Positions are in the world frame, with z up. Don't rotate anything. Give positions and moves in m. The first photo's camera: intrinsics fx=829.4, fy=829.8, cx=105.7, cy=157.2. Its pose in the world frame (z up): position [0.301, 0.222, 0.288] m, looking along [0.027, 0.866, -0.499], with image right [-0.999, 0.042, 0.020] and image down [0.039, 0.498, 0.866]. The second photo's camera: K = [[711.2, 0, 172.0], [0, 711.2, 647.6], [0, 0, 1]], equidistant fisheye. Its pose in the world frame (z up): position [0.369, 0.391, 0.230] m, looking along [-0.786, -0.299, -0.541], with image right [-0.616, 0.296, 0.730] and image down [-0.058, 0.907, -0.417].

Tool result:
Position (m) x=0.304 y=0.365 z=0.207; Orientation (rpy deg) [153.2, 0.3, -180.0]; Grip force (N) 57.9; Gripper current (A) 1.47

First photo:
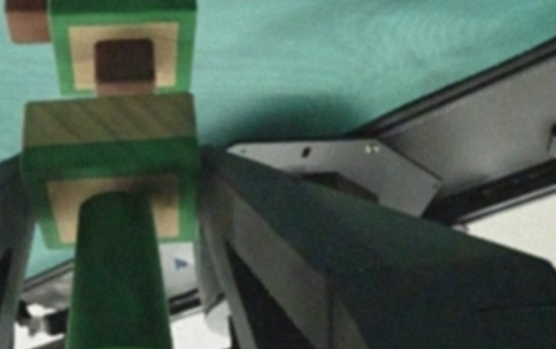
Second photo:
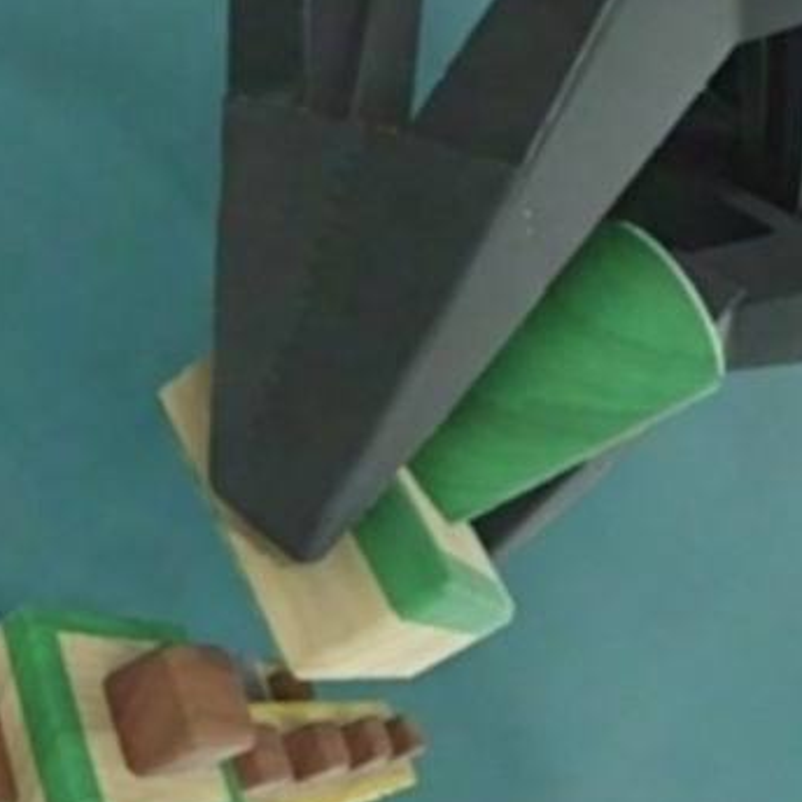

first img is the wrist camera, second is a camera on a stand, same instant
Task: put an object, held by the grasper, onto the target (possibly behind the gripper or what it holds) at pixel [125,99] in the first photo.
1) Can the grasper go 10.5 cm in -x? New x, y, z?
x=0.199 y=0.365 z=0.207
